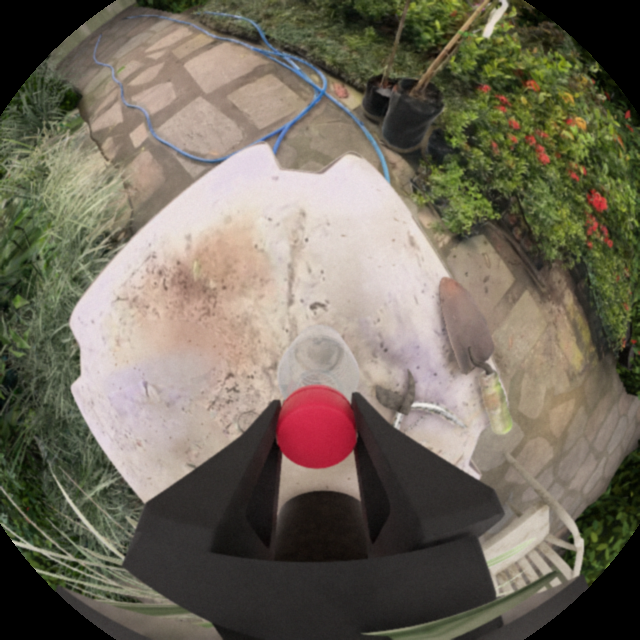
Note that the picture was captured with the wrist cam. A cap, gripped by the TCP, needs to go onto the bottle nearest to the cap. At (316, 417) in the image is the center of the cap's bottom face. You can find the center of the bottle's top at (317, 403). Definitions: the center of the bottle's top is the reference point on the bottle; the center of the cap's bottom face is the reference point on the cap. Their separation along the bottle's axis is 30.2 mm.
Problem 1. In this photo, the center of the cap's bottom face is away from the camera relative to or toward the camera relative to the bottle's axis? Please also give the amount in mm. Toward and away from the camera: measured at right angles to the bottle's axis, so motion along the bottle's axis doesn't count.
toward, 5.3 mm
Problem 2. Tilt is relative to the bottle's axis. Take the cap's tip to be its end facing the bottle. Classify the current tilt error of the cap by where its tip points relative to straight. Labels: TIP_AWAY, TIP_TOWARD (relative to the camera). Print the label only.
TIP_TOWARD
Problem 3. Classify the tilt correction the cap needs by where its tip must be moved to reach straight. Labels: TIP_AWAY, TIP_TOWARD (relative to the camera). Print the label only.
TIP_AWAY
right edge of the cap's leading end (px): (353, 418)
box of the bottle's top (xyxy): [294, 382, 339, 423]
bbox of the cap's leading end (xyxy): [280, 384, 353, 446]
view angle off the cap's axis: 29.1°
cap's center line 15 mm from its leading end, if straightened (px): (316, 433)
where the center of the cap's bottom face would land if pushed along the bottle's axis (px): (317, 395)
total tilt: 4.8°
